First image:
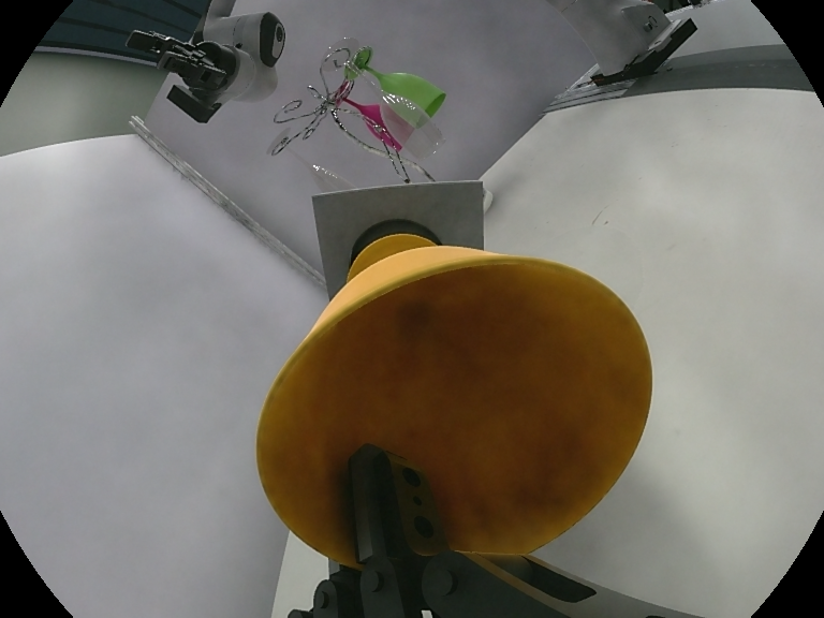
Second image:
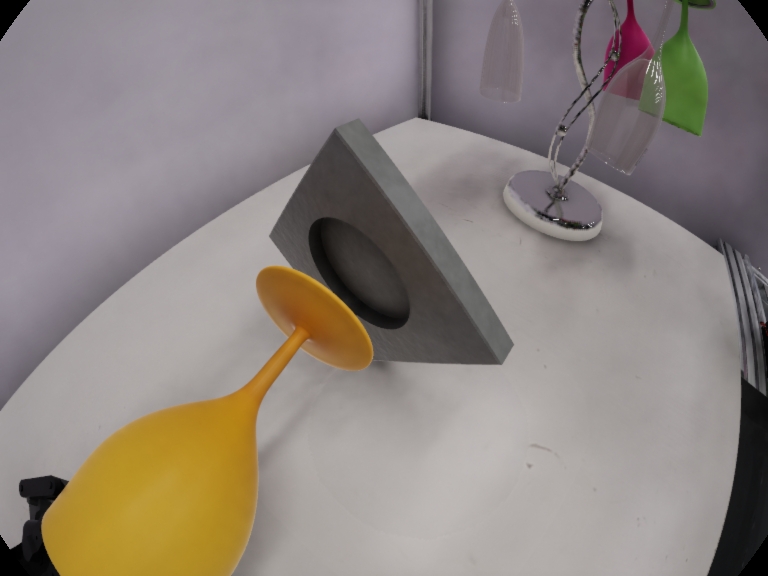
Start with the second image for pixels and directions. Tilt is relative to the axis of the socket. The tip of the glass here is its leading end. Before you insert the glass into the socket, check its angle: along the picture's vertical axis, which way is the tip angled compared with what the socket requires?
Up

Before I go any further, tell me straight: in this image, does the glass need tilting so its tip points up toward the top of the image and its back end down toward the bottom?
No

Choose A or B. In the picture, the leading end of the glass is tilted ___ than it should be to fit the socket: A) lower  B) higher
B

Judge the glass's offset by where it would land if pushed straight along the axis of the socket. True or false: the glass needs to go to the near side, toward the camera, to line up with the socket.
True

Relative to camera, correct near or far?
Near

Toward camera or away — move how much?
5.0 mm toward the camera.

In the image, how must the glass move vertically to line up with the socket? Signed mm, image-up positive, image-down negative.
+2.8 mm

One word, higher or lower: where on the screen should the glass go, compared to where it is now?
higher

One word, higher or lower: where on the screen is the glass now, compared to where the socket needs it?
lower

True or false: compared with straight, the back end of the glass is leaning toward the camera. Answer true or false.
true

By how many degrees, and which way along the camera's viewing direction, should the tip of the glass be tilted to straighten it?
9° toward the camera

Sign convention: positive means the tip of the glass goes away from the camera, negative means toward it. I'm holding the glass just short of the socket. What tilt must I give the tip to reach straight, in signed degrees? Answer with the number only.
-9
